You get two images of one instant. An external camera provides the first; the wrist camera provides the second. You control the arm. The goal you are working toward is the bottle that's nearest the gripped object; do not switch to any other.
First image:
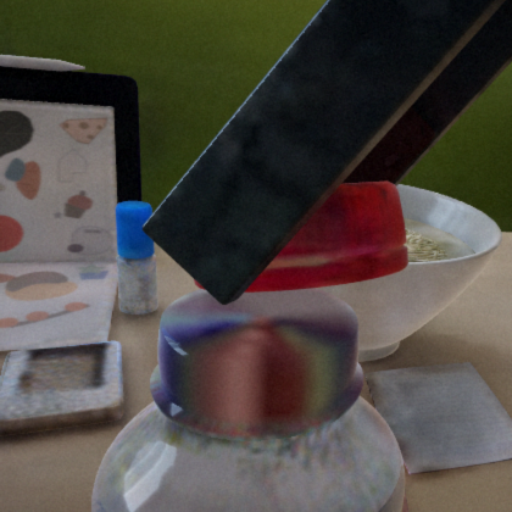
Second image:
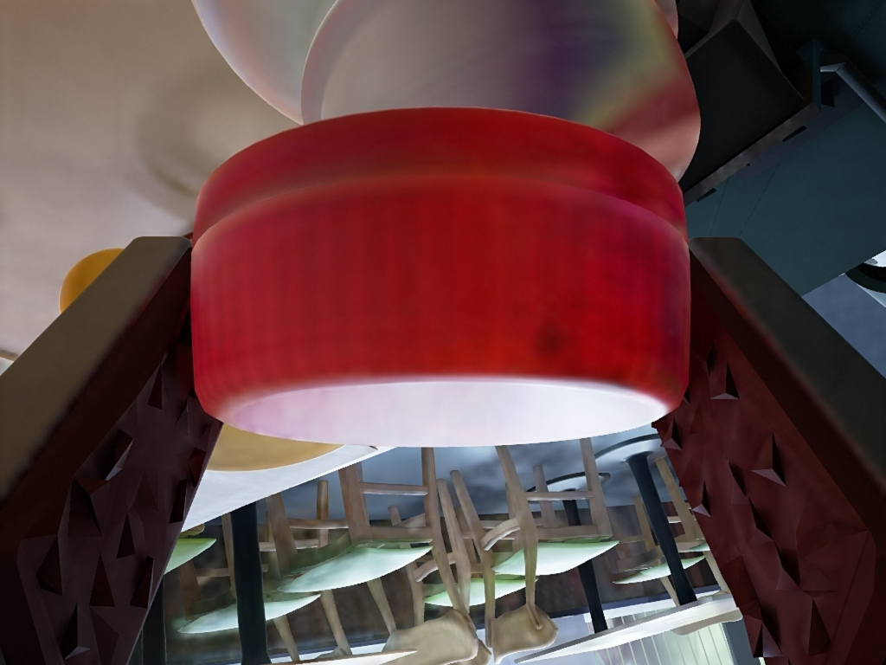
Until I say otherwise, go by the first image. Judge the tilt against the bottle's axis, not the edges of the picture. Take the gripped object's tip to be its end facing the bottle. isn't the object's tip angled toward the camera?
yes
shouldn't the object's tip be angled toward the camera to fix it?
no
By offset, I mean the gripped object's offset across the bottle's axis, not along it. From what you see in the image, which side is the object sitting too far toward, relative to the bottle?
The right
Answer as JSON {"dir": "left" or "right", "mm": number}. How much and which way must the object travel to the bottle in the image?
{"dir": "left", "mm": 8}
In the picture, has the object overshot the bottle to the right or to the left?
It has overshot to the right.
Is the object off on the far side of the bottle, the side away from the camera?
Yes
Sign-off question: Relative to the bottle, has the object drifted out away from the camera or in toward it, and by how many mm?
Out away from the camera, 7 mm
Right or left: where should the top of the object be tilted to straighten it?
right
